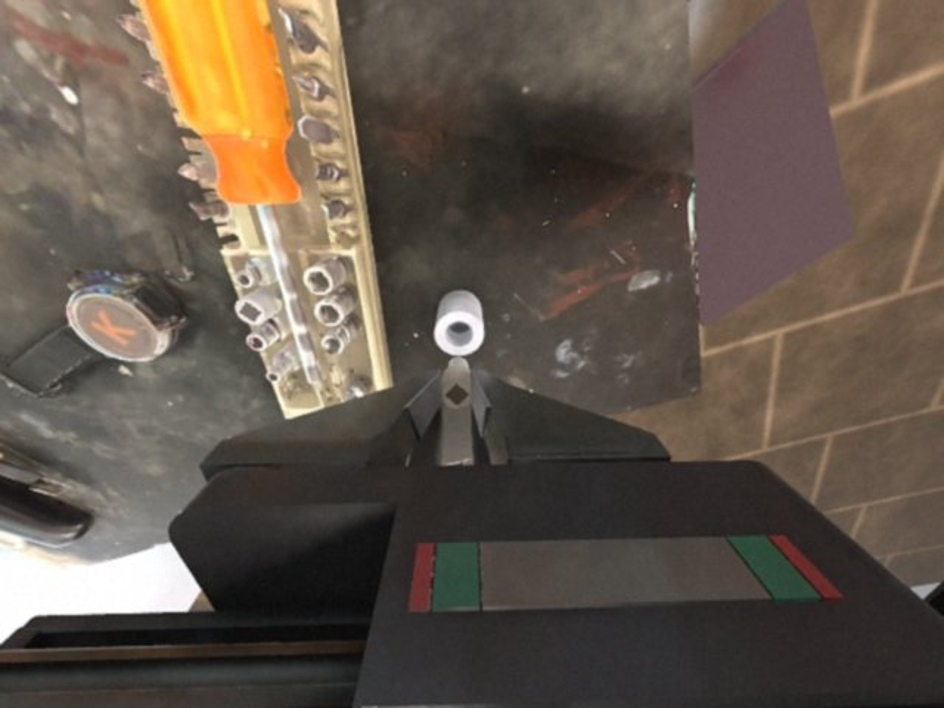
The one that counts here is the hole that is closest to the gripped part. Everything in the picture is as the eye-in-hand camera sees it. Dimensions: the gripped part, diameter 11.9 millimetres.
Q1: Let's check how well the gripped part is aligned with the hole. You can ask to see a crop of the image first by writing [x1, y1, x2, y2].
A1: [400, 280, 550, 430]
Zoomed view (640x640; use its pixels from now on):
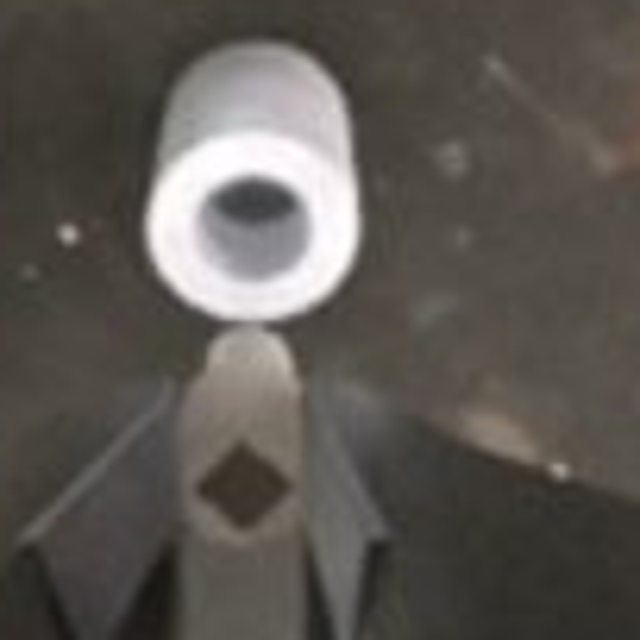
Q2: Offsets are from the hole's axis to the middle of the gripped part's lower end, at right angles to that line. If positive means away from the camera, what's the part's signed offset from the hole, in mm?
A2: +6 mm
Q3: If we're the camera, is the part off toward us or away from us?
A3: away from us
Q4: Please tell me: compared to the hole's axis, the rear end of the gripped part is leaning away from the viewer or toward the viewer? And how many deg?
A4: Toward, 7.2°
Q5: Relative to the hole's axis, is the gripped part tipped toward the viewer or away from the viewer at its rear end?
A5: Toward
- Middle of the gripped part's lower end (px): (249, 362)
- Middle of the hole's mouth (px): (252, 230)
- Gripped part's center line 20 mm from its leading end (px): (245, 458)
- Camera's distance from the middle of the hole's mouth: 14.8 cm
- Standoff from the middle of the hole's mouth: 18 mm
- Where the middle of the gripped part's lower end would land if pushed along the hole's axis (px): (252, 278)
